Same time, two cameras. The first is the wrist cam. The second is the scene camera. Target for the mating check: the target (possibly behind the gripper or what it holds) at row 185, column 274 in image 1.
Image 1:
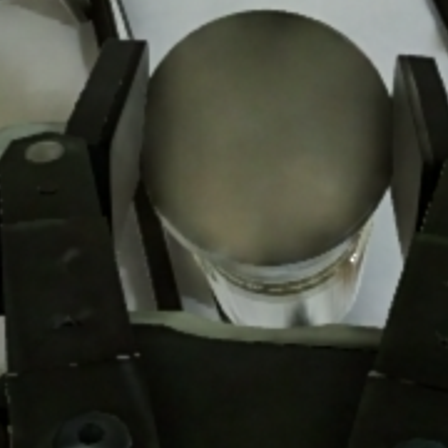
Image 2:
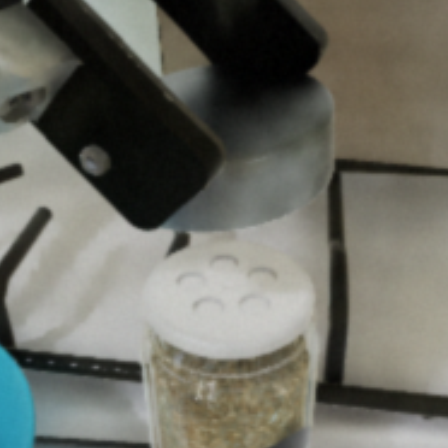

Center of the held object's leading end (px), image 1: [264, 150]
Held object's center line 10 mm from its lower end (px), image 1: [266, 136]
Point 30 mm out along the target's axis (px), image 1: [267, 141]
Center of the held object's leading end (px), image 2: [221, 168]
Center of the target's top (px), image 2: [228, 285]
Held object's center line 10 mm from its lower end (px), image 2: [215, 124]
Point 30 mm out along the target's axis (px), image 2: [226, 168]
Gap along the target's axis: 29.3 mm
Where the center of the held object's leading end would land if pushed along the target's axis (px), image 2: [223, 282]
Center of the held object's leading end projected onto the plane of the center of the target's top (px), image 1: [271, 192]
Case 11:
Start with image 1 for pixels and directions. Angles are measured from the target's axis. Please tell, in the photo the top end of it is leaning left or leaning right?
right
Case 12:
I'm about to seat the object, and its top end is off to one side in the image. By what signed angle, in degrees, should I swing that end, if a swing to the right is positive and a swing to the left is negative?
-4°
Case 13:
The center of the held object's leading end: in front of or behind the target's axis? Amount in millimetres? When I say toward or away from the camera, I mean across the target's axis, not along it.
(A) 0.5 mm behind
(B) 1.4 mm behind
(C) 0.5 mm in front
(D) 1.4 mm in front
D
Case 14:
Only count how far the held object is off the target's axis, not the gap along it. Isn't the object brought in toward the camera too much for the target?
Yes
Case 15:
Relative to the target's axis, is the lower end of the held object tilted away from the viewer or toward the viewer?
Away
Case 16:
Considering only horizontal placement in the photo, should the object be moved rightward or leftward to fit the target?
It should be moved rightward.
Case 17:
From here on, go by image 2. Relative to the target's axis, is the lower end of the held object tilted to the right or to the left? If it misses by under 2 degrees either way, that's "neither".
Right
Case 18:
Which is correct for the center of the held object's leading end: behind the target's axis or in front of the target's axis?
Behind
